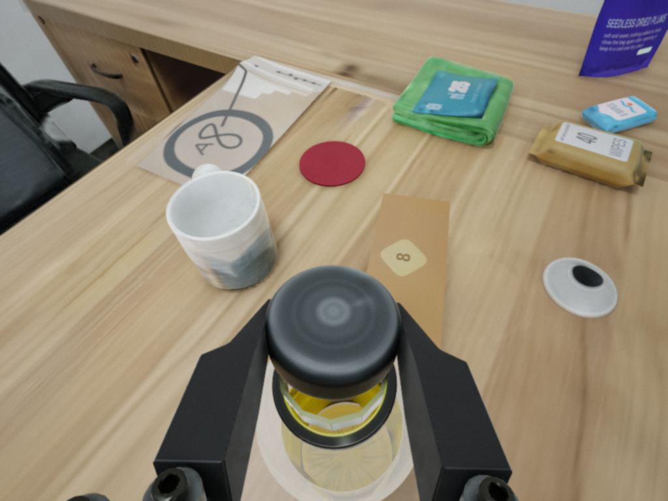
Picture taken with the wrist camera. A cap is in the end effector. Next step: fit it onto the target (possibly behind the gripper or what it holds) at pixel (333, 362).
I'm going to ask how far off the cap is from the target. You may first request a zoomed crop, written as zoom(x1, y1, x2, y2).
zoom(200, 211, 490, 501)
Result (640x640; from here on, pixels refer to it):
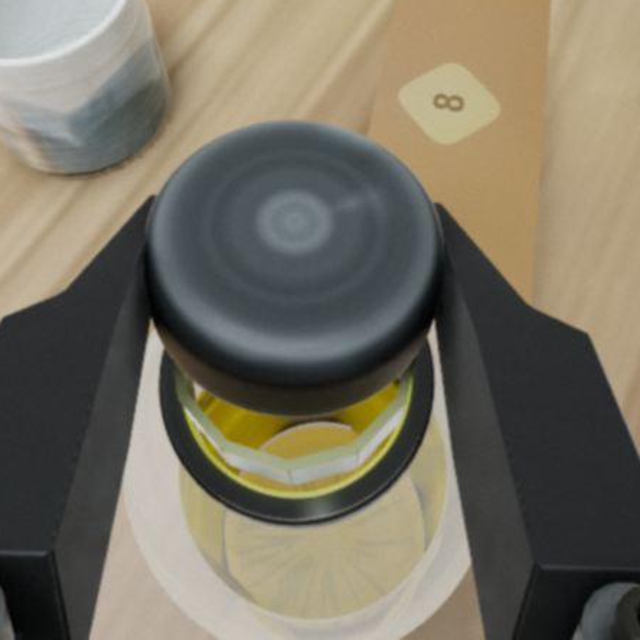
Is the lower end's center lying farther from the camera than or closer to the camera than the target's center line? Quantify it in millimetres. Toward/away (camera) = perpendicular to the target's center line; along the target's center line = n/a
Farther, 7.5 mm
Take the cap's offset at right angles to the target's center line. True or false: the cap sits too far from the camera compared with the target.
True
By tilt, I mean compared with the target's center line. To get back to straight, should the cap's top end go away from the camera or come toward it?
Toward
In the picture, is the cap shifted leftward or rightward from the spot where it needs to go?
It's shifted rightward.
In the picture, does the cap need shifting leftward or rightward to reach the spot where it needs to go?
It needs shifting leftward.
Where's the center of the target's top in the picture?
(293, 334)
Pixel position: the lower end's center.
(292, 274)
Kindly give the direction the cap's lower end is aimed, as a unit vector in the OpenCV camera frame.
[-0.02, 0.69, 0.72]
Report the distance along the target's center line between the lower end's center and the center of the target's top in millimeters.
3.2 mm
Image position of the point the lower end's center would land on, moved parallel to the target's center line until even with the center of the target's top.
(293, 283)
